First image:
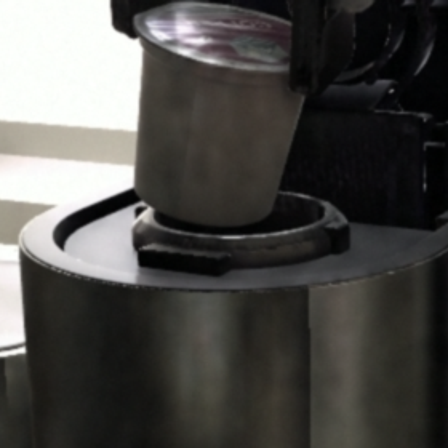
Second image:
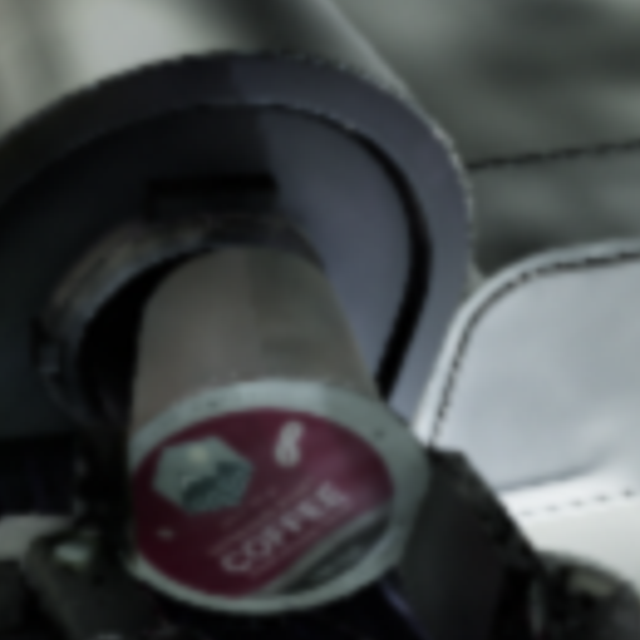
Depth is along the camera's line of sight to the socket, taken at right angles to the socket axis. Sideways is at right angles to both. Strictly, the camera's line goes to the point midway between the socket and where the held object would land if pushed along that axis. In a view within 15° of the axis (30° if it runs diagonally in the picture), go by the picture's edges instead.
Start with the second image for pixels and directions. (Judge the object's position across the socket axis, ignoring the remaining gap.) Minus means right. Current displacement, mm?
-9 mm
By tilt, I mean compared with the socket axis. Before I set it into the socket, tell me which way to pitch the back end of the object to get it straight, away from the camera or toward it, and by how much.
Away from the camera by 10°
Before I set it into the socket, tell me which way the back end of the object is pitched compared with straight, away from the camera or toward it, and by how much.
Toward the camera by 10°
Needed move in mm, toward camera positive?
-5 mm
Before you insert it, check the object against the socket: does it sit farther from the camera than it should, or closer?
Closer
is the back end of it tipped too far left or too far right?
left
